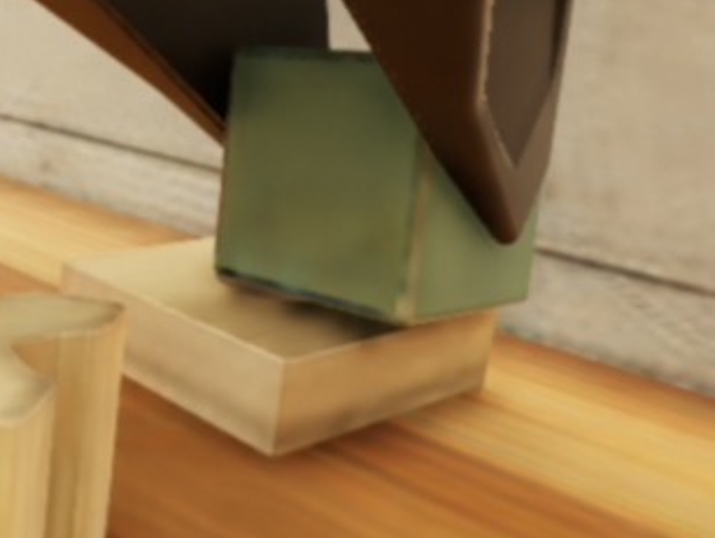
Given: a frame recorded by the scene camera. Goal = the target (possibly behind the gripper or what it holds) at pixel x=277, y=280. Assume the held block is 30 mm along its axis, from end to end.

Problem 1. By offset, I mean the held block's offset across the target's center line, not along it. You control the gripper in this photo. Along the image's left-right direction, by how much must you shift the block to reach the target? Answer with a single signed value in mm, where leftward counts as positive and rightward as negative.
+11.8 mm
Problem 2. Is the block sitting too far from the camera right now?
No
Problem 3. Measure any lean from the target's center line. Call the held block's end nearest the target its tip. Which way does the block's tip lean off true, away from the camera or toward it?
Toward
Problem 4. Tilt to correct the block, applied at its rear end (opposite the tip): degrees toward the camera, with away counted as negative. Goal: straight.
5°
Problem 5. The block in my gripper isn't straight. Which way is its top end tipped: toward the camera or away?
Away from the camera.
